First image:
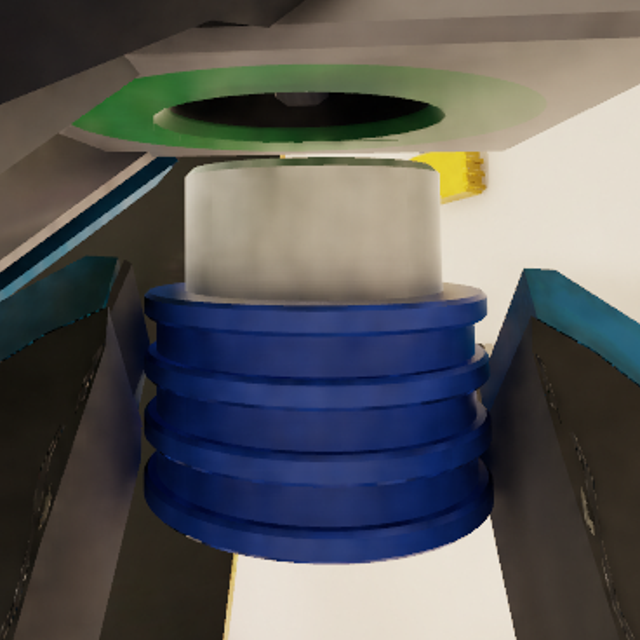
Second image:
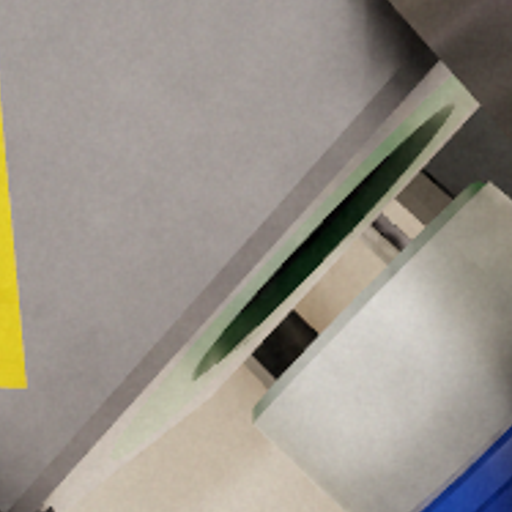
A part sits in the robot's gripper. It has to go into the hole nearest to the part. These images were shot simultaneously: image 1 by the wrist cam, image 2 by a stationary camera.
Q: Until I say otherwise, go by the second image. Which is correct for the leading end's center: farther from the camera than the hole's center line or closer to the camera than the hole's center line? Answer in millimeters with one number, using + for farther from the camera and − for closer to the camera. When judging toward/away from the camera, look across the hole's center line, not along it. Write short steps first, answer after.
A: The second image: leading end at [361, 297], hole at [320, 242]
The first image: leading end at [310, 169], hole at [295, 120]
Let g be the gap along the axis, d the offset away from the second image's camera, and s the offset downward in the second image
s ≈ 1.4 mm
In the second image it looks 6.2 mm out along the axis: 1.0 g + 0.06 d = 6.2
In the first image it looks 1.7 mm across the axis (right is positive): 0.98 d - 0.22 s = 1.7
Solving: g = 6.1 mm, d = 2.0 mm
Answer: 2.0
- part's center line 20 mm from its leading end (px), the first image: [312, 327]
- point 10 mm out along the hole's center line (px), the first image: [297, 199]
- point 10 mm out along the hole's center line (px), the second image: [404, 316]
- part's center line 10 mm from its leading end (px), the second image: [446, 373]
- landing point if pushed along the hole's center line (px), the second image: [311, 253]
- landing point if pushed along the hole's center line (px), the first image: [309, 122]
